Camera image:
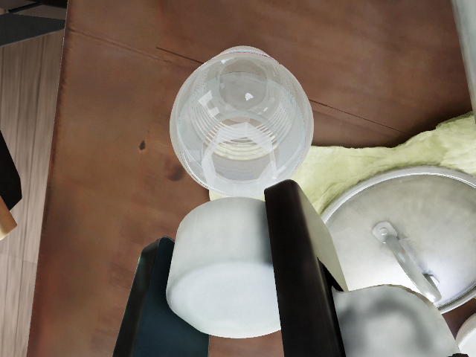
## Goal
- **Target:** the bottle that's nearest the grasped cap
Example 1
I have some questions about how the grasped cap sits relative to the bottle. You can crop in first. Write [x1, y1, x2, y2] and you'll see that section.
[80, 87, 350, 357]
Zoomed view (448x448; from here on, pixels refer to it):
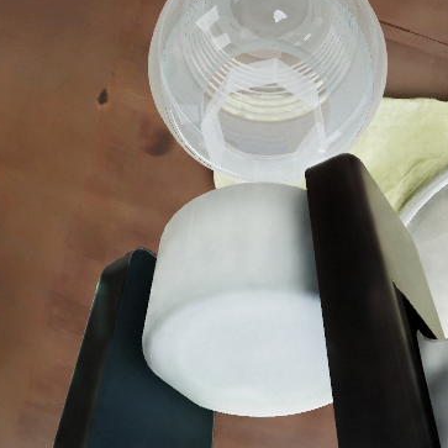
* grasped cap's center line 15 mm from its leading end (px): (259, 348)
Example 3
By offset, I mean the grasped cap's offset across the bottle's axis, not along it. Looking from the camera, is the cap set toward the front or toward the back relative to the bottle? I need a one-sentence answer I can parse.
It is set toward the back.
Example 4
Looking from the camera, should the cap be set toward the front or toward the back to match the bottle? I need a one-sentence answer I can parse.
It should be set toward the front.
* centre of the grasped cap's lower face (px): (261, 258)
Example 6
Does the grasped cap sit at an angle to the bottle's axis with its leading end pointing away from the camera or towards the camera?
towards
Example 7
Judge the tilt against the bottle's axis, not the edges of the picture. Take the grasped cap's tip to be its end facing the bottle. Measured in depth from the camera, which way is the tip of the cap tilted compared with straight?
Toward the camera
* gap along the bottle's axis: 28.9 mm
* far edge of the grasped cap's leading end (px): (258, 320)
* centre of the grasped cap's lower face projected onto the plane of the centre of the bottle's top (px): (264, 172)
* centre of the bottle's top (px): (265, 136)
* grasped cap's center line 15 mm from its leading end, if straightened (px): (258, 329)
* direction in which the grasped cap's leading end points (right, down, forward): [0.01, -0.60, 0.80]
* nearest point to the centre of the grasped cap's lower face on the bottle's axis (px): (262, 212)
